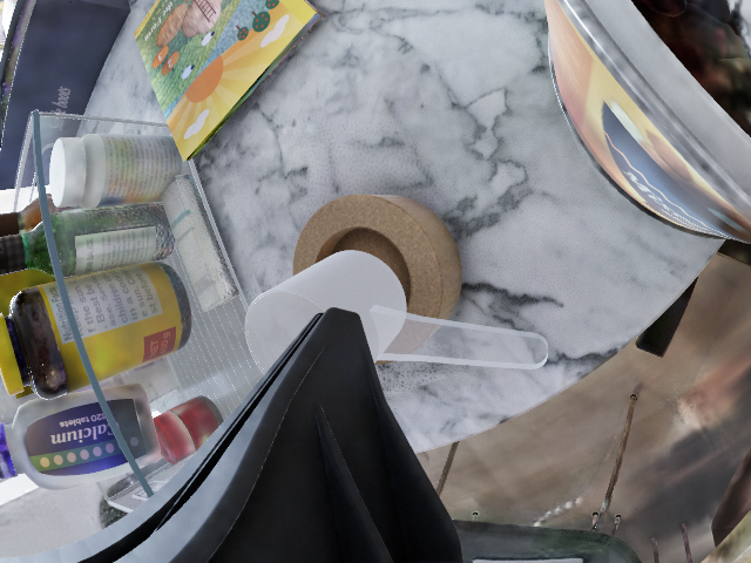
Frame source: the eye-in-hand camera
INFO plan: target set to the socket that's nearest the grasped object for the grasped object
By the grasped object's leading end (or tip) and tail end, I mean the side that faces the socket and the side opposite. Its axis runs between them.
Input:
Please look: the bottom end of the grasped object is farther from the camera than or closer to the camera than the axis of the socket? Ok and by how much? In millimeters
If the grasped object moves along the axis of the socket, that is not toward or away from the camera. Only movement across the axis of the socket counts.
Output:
closer, 1 mm
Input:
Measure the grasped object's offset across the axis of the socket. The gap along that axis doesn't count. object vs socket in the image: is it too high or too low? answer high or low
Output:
low
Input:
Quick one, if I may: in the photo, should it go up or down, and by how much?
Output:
Up, 6 mm
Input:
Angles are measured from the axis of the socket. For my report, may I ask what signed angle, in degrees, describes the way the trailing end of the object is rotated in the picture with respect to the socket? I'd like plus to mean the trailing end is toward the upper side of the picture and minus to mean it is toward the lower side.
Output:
-9°
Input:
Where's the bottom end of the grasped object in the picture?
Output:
[360, 297]
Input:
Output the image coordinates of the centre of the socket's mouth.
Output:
[358, 282]
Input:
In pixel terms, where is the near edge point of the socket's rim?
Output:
[405, 262]
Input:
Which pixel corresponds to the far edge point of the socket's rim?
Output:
[318, 300]
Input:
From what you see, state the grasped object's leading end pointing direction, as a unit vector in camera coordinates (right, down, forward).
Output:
[0.43, -0.35, 0.83]
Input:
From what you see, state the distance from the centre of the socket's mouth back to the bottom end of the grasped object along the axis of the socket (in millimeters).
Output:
5 mm
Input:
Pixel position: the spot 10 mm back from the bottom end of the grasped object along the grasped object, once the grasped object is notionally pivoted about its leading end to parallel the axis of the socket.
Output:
[348, 303]
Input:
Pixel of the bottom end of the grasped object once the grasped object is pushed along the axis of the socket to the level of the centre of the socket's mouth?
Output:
[366, 295]
